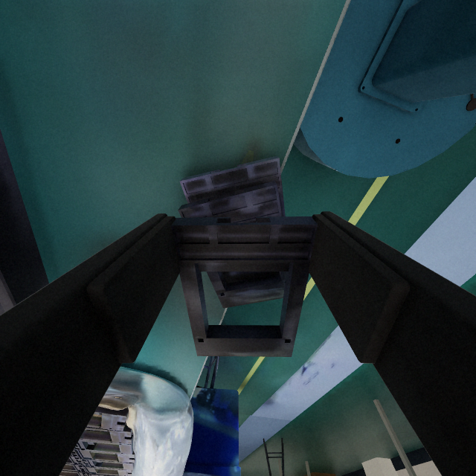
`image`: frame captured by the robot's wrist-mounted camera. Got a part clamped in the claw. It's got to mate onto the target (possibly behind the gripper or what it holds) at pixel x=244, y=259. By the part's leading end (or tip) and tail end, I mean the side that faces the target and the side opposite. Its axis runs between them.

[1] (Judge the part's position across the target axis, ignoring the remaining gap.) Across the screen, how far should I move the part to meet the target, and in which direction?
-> 1 mm to the right
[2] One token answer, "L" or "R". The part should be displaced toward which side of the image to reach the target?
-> R
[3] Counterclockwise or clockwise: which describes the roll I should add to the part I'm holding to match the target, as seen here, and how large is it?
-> Counterclockwise, 14°.
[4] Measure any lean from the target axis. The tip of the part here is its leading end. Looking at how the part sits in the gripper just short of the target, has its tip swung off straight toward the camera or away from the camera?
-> Its tip has swung 2° away from the camera.
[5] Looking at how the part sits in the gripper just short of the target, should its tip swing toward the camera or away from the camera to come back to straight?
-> Its tip should swing 2° toward the camera.
